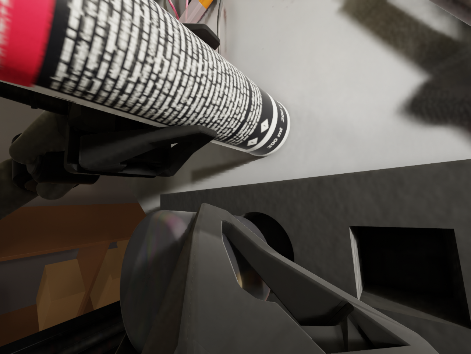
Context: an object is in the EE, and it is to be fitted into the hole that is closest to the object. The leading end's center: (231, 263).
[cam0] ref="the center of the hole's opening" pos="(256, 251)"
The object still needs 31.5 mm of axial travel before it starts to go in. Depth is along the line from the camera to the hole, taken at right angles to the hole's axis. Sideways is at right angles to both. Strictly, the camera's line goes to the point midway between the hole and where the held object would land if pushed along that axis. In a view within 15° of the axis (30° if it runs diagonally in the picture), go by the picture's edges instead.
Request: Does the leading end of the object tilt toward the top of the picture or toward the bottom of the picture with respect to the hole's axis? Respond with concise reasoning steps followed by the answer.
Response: Leading end at (231, 263)
50 mm back along its center line: (147, 277)
If it were straight, that would be at (147, 298)
The difference has a component of 19.6 px toward the top of the picture
At about 2.82 px/mm, that's 19.6 / 2.82 = 7.0 mm
Its rear end leans asin(7.0 / 50) = 8° that way, so its leading end points toward the bottom of the picture
Final answer: down

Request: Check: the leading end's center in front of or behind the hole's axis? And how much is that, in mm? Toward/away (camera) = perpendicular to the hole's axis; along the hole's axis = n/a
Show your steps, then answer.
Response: Leading end at (231, 263), hole at (256, 251)
Gap along the axis ≈ 31.5 mm
Pushed straight in, it lands at (259, 250)
Its miss has a component of 3.4 px toward the viewer
Scale that way ≈ 1.17 px/mm
Offset = 3.4 / 1.17 = 2.9 mm
Final answer: in front, 2.9 mm

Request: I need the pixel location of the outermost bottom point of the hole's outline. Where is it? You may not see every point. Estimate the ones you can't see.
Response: (273, 293)

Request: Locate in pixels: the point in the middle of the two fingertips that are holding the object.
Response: (186, 250)

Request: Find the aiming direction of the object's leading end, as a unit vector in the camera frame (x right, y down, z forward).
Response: [0.64, 0.20, 0.74]
